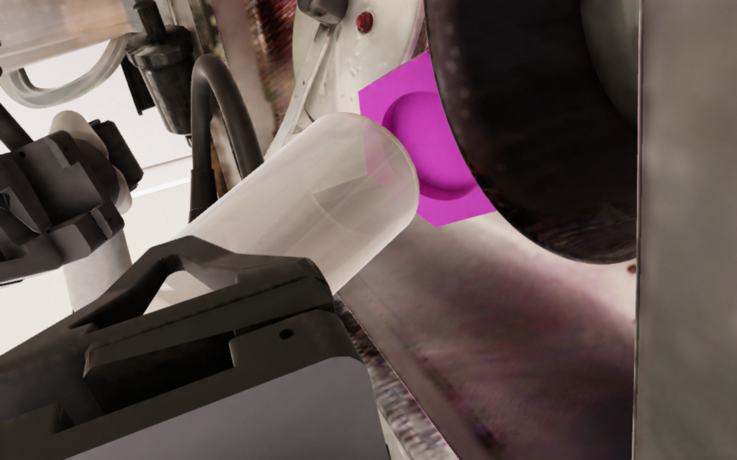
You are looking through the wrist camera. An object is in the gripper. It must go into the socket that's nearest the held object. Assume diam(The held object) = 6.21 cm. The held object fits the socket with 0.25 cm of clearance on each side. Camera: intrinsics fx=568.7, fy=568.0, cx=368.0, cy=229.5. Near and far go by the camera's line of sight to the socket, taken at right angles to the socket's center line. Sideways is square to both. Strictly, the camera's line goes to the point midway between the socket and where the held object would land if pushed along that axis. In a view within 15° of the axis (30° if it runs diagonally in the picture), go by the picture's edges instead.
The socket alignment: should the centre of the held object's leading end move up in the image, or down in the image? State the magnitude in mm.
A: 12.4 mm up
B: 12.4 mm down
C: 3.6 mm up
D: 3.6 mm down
B

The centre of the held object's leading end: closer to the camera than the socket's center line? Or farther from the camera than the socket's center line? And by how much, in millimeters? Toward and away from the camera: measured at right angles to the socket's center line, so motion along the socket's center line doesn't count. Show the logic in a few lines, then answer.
Leading end at [357, 177], socket at [430, 148]
Gap along the axis ≈ 77.6 mm
Pushed straight in, it lands at [439, 111]
Its miss has a component of 30.0 px closer to the camera
Scale that way ≈ 1.46 px/mm
Offset = 30.0 / 1.46 = 20.5 mm
Final answer: 20.5 mm closer

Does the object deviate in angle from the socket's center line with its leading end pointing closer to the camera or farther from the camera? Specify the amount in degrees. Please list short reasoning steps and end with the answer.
Leading end at [357, 177]
50 mm back along its center line: [292, 234]
If it were straight, that would be at [284, 235]
The difference has a component of 6.5 px closer to the camera
At about 1.46 px/mm, that's 6.5 / 1.46 = 4.5 mm
Its rear end leans asin(4.5 / 50) = 5° that way, so its leading end points farther from the camera
Final answer: 5° farther

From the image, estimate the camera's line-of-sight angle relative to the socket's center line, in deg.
39

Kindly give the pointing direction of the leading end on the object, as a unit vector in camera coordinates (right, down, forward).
[0.48, -0.51, 0.71]

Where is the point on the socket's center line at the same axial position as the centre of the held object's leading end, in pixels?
[352, 217]
